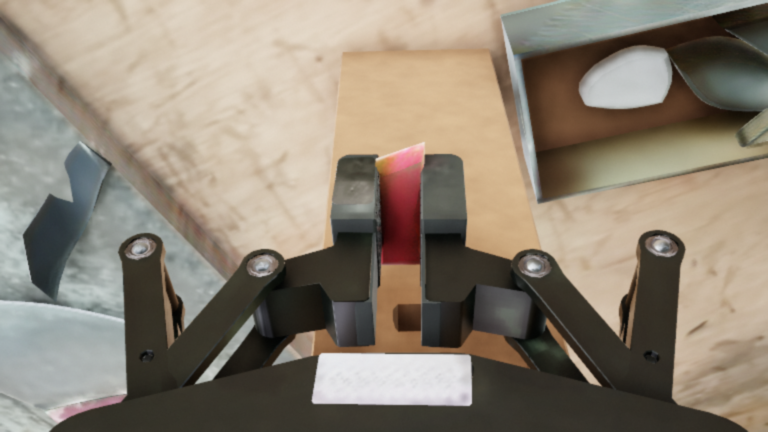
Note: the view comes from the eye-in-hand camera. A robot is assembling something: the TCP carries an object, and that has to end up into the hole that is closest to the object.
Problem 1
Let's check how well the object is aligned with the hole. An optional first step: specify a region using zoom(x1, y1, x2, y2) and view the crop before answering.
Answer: zoom(250, 100, 500, 350)
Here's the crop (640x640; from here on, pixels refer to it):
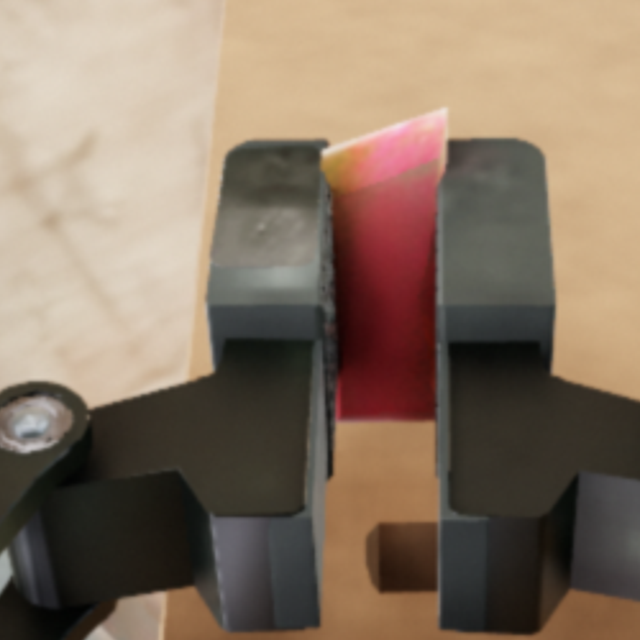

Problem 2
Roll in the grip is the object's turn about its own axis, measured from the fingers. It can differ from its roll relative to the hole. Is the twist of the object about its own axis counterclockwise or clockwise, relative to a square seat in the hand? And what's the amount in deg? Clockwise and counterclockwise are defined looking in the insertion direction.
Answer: 0 degrees

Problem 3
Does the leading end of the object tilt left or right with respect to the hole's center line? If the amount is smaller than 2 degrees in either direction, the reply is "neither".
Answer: neither

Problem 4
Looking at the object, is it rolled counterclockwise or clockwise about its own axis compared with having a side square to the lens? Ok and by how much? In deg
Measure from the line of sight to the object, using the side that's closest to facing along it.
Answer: 2 degrees clockwise

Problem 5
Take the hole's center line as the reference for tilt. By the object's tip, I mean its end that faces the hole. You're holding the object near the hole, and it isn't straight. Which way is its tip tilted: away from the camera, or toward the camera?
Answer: toward

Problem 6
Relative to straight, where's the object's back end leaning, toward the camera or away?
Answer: It's leaning away from the camera.

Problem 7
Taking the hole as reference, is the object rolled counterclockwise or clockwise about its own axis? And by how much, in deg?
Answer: 2 degrees clockwise

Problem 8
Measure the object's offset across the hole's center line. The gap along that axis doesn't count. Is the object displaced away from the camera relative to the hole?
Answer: Yes

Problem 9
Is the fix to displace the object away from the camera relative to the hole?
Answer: No
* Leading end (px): (387, 414)
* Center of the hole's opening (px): (439, 556)
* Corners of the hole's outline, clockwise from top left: (365, 523), (509, 520), (516, 590), (366, 593)
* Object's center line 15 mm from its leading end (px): (384, 260)
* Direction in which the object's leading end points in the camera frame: [0.03, 0.81, 0.59]
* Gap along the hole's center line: 11.7 mm
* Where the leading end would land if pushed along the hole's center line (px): (389, 518)
